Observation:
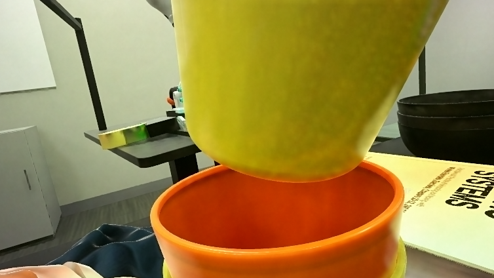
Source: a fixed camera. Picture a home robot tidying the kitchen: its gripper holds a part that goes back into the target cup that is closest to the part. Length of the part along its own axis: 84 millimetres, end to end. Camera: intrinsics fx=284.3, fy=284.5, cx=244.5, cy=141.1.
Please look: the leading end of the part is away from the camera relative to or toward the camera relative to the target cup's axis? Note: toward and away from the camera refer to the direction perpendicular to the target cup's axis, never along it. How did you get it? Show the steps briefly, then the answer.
Bottom at [272, 141], target cup at [270, 184]
Gap along the axis ≈ 13.5 mm
Pushed straight in, it lands at [277, 179]
Its miss has a component of 3.7 px away from the camera
Scale that way ≈ 1.03 px/mm
Offset = 3.7 / 1.03 = 3.6 mm
Answer: Away

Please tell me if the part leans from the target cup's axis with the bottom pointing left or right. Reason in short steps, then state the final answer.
Bottom at [272, 141]
30 mm back along its center line: [289, 48]
If it were straight, that would be at [261, 48]
The difference has a component of 26.3 px right
At about 3.35 px/mm, that's 26.3 / 3.35 = 7.9 mm
Its upper end leans asin(7.9 / 30) = 15° that way, so its bottom points left
Answer: Left

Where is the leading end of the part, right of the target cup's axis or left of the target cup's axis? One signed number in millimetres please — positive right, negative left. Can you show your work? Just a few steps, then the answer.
Bottom at [272, 141], target cup at [270, 184]
Gap along the axis ≈ 13.5 mm
Pushed straight in, it lands at [277, 179]
Its miss has a component of 7.5 px right
Scale that way ≈ 2.97 px/mm
Offset = 7.5 / 2.97 = 2.5 mm
Answer: 2.5

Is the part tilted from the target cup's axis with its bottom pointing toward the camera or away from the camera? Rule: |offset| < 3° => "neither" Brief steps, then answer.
If it were straight, the part would be seen about 78° from end-on
It's seen about 65° from end-on
Its upper end leans 78 - 65 = 13° toward the camera, so its bottom points away from the camera
Answer: Away
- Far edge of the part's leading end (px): [272, 115]
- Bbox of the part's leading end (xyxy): [194, 113, 352, 187]
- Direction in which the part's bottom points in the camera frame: [-0.12, 0.89, 0.43]
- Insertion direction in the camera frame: [0.14, 0.97, 0.20]
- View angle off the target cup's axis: 70°
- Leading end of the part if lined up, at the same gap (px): [265, 145]
